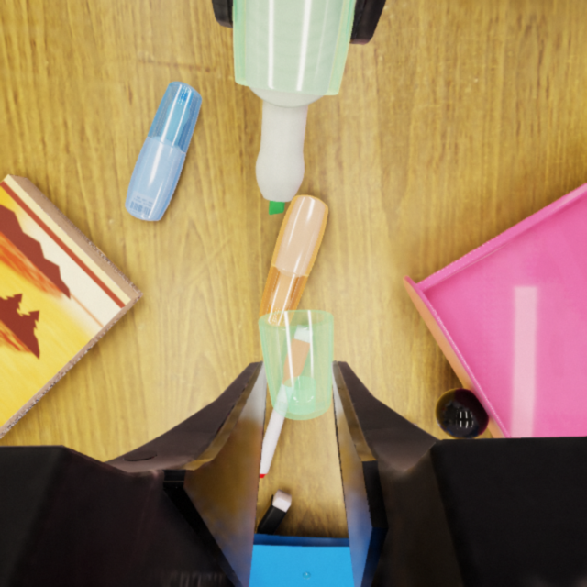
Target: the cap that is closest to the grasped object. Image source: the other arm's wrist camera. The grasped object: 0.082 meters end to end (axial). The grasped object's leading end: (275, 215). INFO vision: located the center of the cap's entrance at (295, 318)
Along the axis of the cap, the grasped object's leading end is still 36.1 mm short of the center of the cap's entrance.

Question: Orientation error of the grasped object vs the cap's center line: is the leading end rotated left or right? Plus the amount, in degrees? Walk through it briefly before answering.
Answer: Leading end at (275, 215)
30 mm back along its center line: (285, 102)
If it were straight, that would be at (266, 100)
The difference has a component of 18.7 px right
At about 3.96 px/mm, that's 18.7 / 3.96 = 4.7 mm
Its tail end leans asin(4.7 / 30) = 9° that way, so its leading end points left
Answer: 9 degrees left
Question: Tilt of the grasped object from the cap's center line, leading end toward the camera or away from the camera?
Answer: away
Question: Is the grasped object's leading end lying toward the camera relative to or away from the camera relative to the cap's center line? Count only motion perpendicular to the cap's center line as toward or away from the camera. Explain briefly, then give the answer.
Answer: Leading end at (275, 215), cap at (295, 318)
Gap along the axis ≈ 36.1 mm
Pushed straight in, it lands at (284, 329)
Its miss has a component of 10.5 px toward the camera
Scale that way ≈ 1.31 px/mm
Offset = 10.5 / 1.31 = 8.0 mm
Answer: toward
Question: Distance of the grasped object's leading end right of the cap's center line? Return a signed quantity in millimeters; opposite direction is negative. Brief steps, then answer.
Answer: Leading end at (275, 215), cap at (295, 318)
Gap along the axis ≈ 36.1 mm
Pushed straight in, it lands at (284, 329)
Its miss has a component of 12.0 px left
Scale that way ≈ 3.1 px/mm
Offset = 12.0 / 3.1 = 3.9 mm
Answer: -3.9
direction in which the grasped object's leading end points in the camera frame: [-0.11, 0.83, 0.55]
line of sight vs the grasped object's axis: 66 degrees
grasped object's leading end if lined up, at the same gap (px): (288, 209)
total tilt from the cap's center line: 16 degrees
